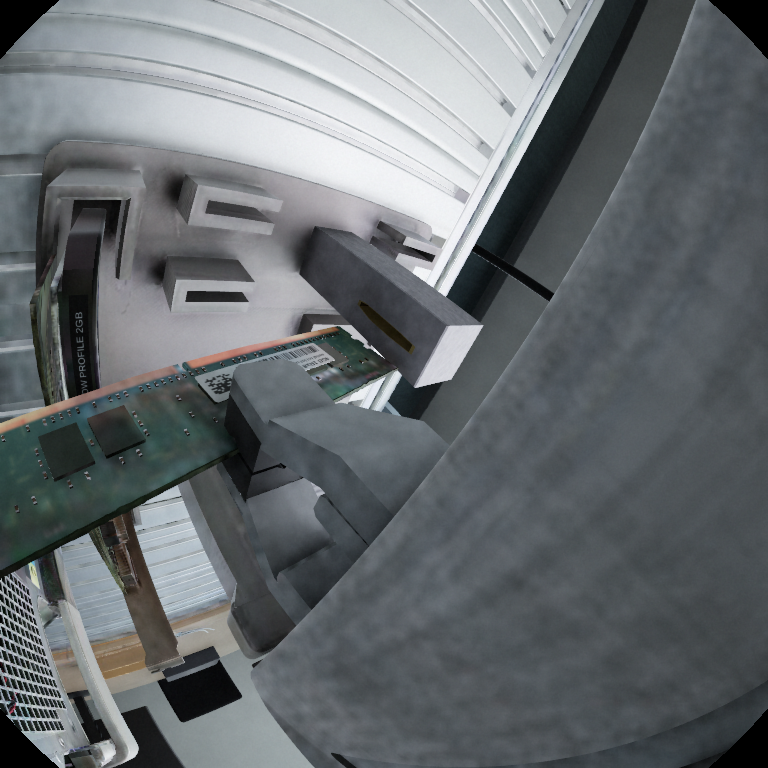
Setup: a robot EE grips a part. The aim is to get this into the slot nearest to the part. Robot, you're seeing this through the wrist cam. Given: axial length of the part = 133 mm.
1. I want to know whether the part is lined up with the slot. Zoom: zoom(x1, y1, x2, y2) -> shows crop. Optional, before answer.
zoom(120, 150, 530, 560)
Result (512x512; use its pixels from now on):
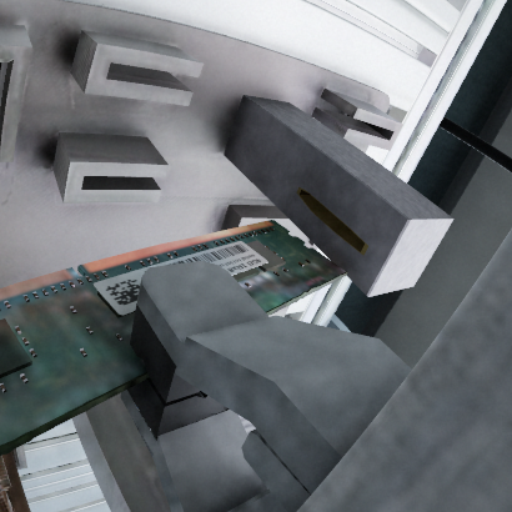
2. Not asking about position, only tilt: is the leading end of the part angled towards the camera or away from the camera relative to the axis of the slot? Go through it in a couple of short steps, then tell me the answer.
If it were straight, the part would be seen about 48° from end-on
It's seen about 33° from end-on
Its rear end leans 48 - 33 = 15° towards the camera, so its leading end points away from the camera
=> Away
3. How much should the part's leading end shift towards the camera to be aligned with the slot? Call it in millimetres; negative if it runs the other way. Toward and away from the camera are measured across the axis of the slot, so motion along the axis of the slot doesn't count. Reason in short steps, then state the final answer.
Leading end at (308, 246), slot at (329, 218)
Gap along the axis ≈ 5.5 mm
Pushed straight in, it lands at (320, 245)
Its miss has a component of 10.2 px away from the camera
Scale that way ≈ 2.17 px/mm
Offset = 10.2 / 2.17 = 4.7 mm
=> 4.7
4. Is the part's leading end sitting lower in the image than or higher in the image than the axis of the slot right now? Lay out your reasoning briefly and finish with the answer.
Leading end at (308, 246), slot at (329, 218)
Gap along the axis ≈ 5.5 mm
Pushed straight in, it lands at (320, 245)
Its miss has a component of 25.9 px down in the image
Scale that way ≈ 3.1 px/mm
Offset = 25.9 / 3.1 = 8.4 mm
=> Lower
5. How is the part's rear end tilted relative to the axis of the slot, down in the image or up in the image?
Down
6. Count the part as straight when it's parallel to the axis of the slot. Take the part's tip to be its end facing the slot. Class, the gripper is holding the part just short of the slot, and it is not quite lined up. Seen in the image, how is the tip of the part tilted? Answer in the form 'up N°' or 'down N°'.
up 6°
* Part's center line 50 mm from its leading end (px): (194, 285)
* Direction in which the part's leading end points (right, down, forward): [0.48, -0.26, 0.84]
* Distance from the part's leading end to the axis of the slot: 9.6 mm
